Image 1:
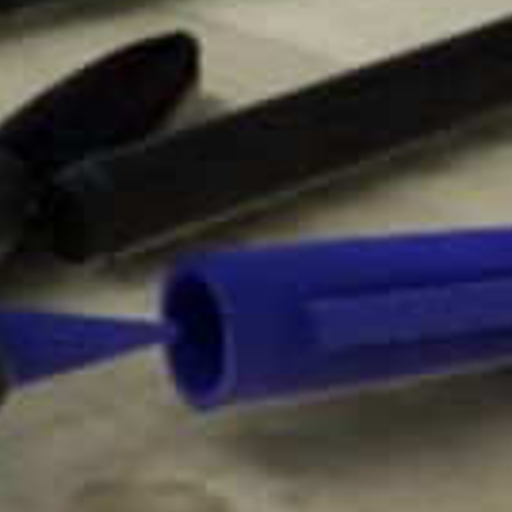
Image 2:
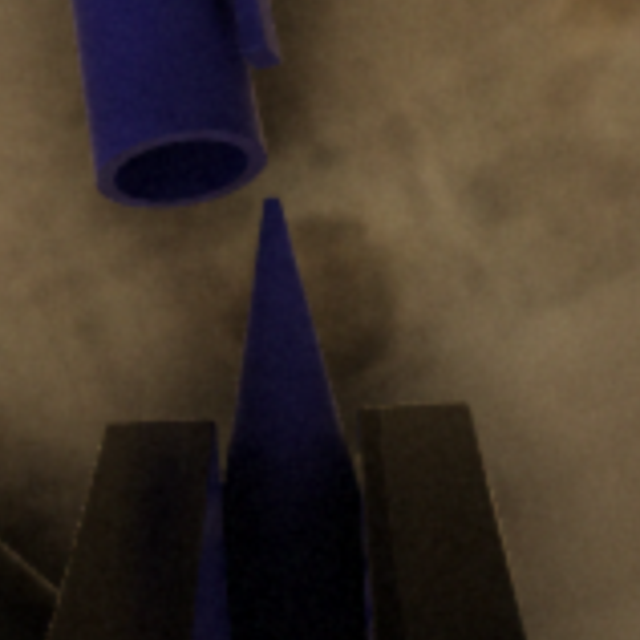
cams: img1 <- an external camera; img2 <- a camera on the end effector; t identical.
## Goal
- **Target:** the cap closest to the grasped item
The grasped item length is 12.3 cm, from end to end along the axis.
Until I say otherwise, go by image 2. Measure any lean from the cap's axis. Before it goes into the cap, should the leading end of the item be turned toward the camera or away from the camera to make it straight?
away
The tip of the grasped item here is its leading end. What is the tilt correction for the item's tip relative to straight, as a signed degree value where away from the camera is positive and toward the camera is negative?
+2.2°
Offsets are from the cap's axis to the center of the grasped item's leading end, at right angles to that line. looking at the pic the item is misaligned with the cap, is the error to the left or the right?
to the right
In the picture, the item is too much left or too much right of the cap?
Too much right
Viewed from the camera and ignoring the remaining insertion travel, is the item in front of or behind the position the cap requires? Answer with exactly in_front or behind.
in_front
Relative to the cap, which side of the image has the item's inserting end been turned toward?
Right
